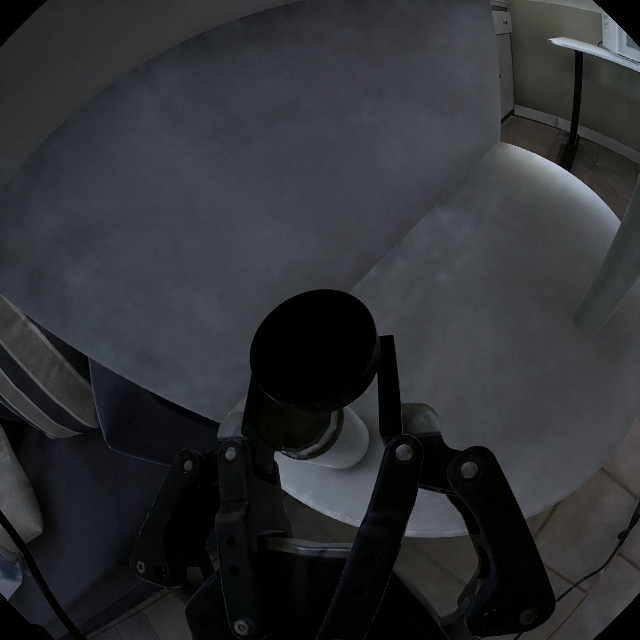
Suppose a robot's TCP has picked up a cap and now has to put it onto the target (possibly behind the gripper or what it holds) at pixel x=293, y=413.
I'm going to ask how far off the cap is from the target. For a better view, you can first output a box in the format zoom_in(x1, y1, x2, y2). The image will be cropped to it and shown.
zoom_in(240, 240, 500, 500)
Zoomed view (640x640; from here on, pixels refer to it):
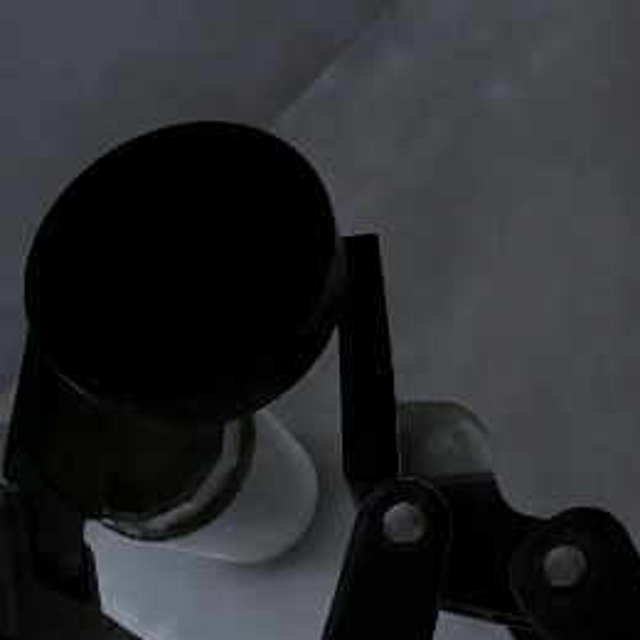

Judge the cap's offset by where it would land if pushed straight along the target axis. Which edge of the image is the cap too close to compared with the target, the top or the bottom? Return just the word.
top

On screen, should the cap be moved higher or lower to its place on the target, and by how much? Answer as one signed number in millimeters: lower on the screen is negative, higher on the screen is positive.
-11 mm

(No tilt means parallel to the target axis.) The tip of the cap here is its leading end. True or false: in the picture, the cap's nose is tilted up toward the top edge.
False

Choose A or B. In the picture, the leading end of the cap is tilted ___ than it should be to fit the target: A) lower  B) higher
A

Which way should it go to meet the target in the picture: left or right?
Left

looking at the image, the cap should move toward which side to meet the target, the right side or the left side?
the left side

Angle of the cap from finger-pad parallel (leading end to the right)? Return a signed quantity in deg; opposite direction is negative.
0
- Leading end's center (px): (194, 286)
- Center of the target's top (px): (130, 425)
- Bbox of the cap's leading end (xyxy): [58, 165, 347, 432]
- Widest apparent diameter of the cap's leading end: 303 px
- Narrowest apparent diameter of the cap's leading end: 250 px
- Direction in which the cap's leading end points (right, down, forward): [0.31, 0.59, 0.75]
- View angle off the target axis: 28°
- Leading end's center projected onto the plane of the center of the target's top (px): (253, 361)
